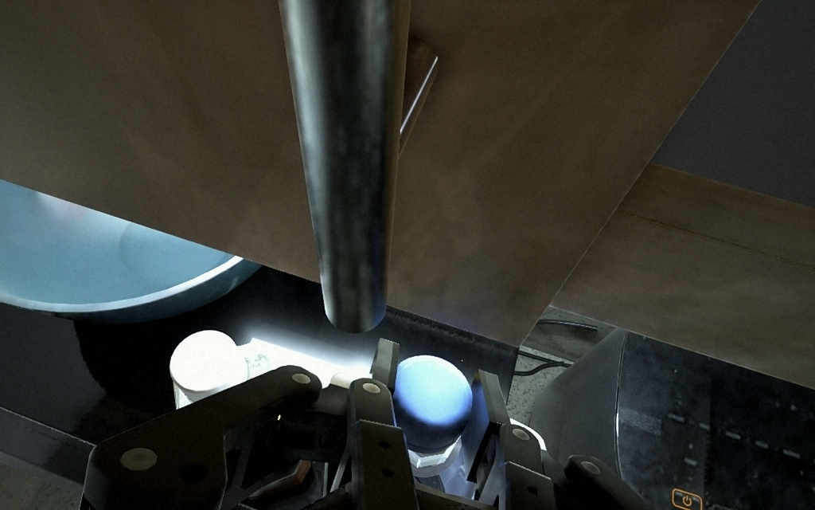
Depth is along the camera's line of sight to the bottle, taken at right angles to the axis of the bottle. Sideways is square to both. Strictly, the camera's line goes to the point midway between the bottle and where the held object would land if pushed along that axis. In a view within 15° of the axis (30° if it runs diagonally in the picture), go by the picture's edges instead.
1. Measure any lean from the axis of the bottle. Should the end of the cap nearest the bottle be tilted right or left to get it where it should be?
right
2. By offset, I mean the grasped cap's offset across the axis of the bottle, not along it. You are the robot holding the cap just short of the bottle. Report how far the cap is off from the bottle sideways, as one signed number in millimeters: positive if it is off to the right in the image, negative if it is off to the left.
-3.6 mm
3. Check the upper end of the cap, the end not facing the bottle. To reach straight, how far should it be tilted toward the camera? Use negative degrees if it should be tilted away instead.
15.9°
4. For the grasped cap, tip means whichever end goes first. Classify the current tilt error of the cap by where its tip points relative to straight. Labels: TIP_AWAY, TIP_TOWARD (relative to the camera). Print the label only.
TIP_TOWARD
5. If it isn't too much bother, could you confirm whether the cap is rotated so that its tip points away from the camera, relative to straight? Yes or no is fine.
No
